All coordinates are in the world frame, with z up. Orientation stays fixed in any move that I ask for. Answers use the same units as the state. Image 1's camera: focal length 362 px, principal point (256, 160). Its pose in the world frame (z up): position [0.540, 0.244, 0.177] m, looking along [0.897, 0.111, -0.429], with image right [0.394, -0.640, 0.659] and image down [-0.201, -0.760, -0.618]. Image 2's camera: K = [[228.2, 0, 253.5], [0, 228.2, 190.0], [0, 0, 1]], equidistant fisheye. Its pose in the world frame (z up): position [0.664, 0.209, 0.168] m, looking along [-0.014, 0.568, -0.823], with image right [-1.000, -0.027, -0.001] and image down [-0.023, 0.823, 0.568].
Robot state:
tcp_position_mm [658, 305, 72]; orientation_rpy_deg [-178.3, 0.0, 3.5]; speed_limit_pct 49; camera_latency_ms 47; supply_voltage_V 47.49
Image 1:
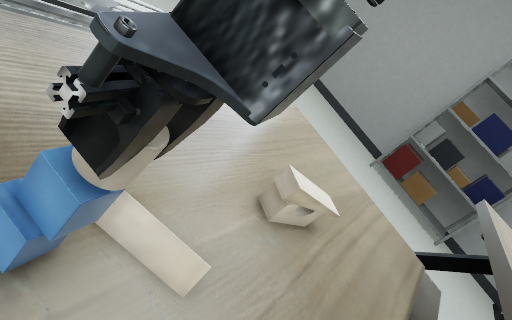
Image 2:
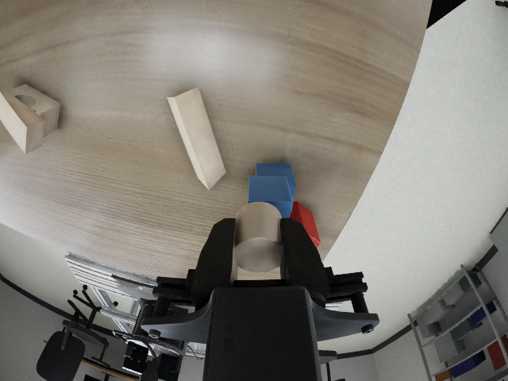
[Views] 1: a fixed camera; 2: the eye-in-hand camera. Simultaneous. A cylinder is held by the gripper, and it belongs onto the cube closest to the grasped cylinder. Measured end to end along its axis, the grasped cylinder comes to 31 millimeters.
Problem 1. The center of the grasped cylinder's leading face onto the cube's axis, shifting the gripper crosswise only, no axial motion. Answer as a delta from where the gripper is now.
[-7, 1, 0]
